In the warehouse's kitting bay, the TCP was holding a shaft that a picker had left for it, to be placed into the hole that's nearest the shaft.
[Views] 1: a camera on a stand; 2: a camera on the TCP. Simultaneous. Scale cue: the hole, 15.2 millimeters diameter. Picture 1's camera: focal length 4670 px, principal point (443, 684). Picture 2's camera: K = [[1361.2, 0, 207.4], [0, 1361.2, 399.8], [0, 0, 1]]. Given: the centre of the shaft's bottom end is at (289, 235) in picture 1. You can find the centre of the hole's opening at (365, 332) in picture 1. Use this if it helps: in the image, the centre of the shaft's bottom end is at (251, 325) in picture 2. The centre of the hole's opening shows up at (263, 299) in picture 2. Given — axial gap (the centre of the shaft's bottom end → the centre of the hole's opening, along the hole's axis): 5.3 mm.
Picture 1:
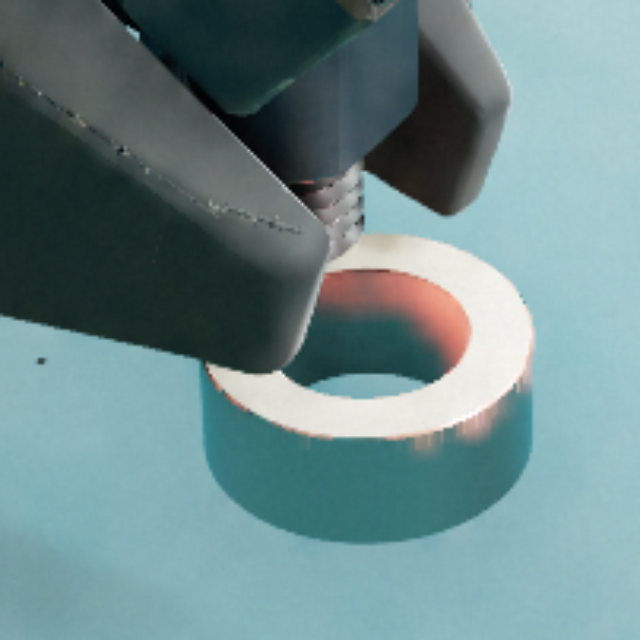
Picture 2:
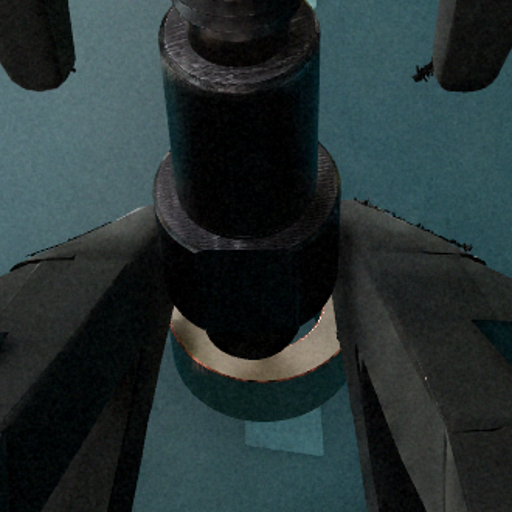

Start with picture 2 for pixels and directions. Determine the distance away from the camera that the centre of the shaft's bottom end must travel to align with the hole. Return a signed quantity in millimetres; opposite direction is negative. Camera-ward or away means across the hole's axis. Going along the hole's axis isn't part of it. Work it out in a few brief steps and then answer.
Picture 2: lower end at (251, 325), hole at (263, 299)
Picture 1: lower end at (289, 235), hole at (365, 332)
Let g be the gap along the axis, d the offset away from picture 2's camera, and s the offset to the right in picture 2
s ≈ -1.6 mm
In picture 2 it looks -3.1 mm out along the axis: 0.57 g + 0.82 d + 0.01 s = -3.1
In picture 1 it looks 7.4 mm out along the axis: 0.79 g - 0.32 d - 0.53 s = 7.4
Solving: g = 5.3 mm, d = -7.4 mm
Answer: 7.4

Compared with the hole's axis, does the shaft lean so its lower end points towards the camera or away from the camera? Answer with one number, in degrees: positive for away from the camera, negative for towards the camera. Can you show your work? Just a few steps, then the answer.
If it were straight, the shaft would be seen about 34° from end-on
It's seen about 34° from end-on
Its top leans 34 - 34 = 0°
Answer: 0
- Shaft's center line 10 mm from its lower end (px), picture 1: (286, 125)
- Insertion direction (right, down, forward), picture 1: [0.01, 0.74, 0.67]
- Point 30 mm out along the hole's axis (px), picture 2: (258, 143)
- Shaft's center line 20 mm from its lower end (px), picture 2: (246, 223)
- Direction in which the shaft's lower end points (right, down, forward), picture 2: [0.05, 0.51, 0.86]
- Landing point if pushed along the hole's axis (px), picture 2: (252, 348)
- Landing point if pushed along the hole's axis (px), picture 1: (292, 291)
